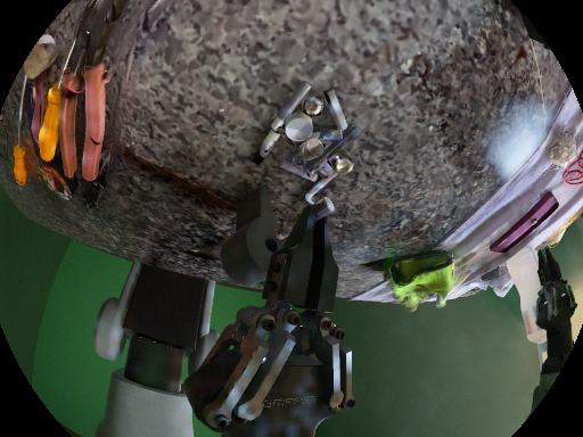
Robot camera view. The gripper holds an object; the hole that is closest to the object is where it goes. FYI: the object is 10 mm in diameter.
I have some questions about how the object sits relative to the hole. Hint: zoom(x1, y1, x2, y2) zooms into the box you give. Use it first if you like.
zoom(220, 180, 340, 300)
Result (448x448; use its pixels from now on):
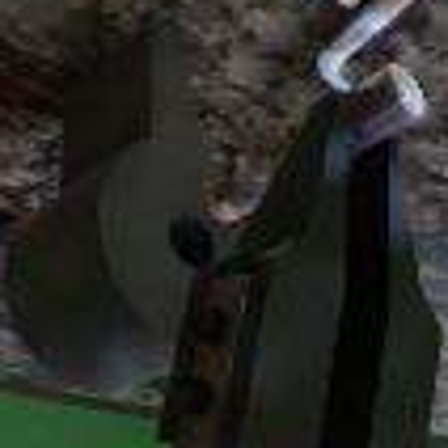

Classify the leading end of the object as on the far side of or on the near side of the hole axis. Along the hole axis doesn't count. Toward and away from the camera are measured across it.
near side

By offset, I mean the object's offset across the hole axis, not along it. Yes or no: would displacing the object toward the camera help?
No

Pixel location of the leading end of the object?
[217, 198]

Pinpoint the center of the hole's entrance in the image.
[192, 241]

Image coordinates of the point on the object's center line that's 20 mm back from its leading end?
[295, 154]

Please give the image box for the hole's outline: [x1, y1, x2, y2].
[169, 214, 214, 269]

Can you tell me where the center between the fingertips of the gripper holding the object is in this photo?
[361, 101]

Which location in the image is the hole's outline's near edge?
[174, 251]

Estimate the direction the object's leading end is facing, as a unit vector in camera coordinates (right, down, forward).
[-0.72, 0.43, 0.55]

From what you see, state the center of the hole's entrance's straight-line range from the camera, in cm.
16.3 cm

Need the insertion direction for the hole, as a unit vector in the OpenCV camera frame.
[-0.70, 0.43, 0.57]

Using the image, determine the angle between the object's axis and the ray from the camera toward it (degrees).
51

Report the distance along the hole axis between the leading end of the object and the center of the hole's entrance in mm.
14 mm

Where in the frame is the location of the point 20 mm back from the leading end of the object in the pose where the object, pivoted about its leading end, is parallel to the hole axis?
[294, 154]

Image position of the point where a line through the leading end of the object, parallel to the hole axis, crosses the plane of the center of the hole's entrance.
[170, 225]
